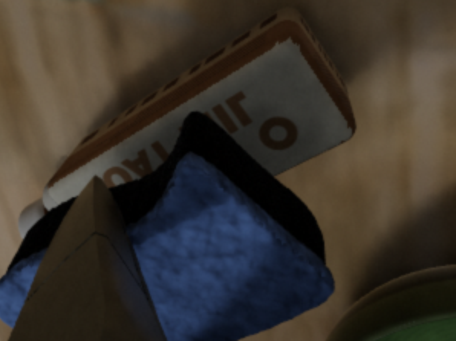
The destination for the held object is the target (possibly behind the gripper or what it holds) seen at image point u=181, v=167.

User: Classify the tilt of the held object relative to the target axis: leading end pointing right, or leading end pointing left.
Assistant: left
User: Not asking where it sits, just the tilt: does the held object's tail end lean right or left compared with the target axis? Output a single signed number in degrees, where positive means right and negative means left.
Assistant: 6.4
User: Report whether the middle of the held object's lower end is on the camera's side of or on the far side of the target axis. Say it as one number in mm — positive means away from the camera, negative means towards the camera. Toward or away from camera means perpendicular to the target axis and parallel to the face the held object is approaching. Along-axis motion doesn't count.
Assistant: 10.0
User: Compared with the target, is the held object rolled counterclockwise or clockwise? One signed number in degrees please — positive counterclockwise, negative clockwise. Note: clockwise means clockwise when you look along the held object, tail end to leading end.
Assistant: 7.1
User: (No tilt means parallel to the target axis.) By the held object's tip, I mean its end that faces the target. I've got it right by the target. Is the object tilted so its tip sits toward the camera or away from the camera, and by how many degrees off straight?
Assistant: Tip away from the camera, 2.0°
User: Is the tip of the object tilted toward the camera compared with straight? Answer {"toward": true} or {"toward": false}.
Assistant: {"toward": false}
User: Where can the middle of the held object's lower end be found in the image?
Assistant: [160, 225]
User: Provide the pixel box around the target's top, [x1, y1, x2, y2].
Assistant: [45, 42, 352, 258]
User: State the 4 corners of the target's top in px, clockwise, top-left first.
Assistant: [45, 192], [289, 42], [352, 137], [103, 258]
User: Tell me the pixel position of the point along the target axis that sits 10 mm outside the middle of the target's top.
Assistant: [177, 178]
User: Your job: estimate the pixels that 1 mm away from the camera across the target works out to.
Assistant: 1.7
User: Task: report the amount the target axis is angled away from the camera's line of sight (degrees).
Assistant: 32.3 deg
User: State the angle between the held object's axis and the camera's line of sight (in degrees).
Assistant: 37.6 deg
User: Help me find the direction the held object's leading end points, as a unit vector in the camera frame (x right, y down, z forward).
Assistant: [0.14, -0.44, 0.89]
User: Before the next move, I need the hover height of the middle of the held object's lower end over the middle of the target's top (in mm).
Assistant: 34.3 mm
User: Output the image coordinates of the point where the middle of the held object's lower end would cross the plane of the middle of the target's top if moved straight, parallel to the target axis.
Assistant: [176, 184]
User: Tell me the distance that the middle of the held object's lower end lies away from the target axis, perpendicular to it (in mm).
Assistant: 10.0 mm
